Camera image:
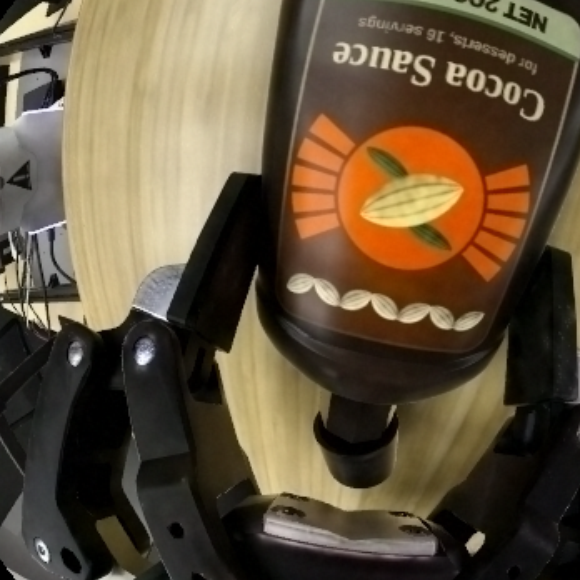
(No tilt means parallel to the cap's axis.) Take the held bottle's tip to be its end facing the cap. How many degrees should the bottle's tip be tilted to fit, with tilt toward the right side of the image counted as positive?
14°
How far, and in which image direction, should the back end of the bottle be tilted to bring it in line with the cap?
14° to the left
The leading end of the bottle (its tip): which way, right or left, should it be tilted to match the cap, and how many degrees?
Right, 14°
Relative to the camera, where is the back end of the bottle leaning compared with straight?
Toward the camera
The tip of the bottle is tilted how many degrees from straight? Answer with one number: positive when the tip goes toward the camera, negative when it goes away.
-5°
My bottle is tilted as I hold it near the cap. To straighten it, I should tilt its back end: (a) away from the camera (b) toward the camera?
a
